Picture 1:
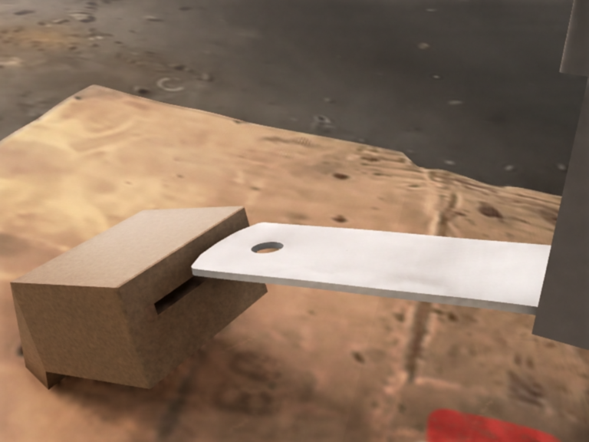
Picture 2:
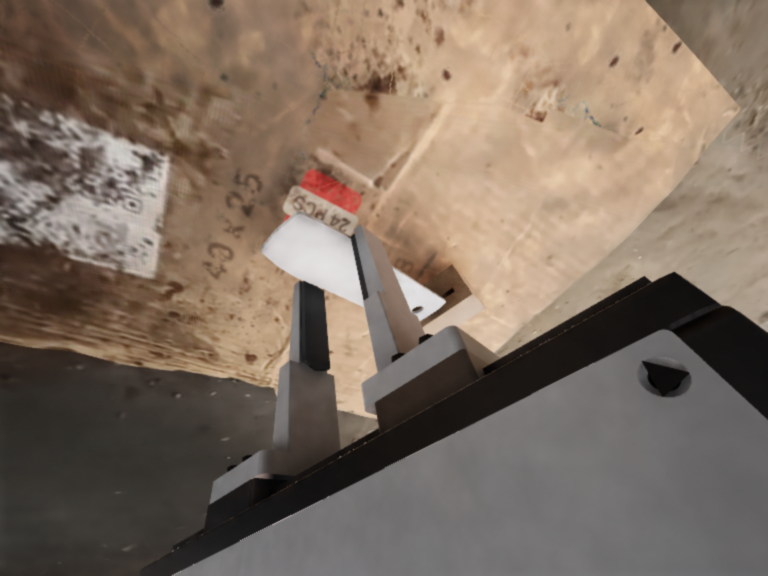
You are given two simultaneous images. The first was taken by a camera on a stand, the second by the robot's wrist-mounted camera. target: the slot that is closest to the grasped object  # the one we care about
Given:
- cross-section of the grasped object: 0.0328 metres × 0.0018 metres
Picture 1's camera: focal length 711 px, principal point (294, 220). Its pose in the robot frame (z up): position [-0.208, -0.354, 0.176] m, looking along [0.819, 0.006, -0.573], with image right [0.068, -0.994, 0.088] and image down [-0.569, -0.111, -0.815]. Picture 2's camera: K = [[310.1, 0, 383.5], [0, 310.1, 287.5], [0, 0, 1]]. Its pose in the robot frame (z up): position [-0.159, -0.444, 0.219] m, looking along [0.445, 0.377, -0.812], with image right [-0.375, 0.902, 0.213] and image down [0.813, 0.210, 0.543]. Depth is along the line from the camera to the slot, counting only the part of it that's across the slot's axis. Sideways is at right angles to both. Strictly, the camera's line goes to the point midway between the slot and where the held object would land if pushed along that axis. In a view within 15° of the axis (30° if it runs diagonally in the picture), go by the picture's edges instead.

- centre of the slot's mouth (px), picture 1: (200, 277)
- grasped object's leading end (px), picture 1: (219, 245)
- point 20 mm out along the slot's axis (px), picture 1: (262, 279)
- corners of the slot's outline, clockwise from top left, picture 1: (153, 303), (238, 244), (241, 255), (157, 315)
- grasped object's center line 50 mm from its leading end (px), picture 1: (401, 263)
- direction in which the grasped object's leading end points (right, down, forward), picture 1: [-0.87, -0.06, 0.49]
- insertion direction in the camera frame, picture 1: [-0.82, 0.02, 0.58]
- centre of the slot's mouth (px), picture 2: (432, 303)
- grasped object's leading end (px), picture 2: (427, 315)
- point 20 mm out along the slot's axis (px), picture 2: (421, 296)
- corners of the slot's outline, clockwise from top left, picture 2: (412, 315), (452, 287), (454, 291), (414, 319)
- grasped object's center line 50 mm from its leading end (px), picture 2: (385, 291)
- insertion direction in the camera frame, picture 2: [0.49, 0.27, 0.83]
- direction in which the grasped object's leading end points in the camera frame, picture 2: [0.58, 0.33, 0.75]
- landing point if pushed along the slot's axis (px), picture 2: (429, 316)
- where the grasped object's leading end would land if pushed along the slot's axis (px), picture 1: (210, 245)
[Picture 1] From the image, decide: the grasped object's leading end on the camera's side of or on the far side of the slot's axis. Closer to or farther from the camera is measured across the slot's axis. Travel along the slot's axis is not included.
far side
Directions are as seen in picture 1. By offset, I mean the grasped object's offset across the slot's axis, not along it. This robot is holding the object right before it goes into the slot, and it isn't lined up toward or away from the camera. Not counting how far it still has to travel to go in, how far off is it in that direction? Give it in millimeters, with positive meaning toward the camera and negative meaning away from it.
-3.2 mm
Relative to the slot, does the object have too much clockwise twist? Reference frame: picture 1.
Yes.
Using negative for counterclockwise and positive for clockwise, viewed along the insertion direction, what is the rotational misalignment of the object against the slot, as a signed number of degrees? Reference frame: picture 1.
+3°
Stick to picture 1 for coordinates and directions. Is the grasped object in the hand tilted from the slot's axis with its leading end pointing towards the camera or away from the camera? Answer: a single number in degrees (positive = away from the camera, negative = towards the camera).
-6
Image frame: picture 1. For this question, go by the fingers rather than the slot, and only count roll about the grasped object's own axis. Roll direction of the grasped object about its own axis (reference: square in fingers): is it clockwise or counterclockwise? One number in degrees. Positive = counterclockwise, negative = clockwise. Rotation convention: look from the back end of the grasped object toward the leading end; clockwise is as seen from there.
-2
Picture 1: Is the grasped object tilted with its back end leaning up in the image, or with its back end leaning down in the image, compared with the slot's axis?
down
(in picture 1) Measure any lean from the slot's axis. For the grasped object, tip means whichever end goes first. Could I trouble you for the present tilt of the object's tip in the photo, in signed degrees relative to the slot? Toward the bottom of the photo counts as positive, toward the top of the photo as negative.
-4°
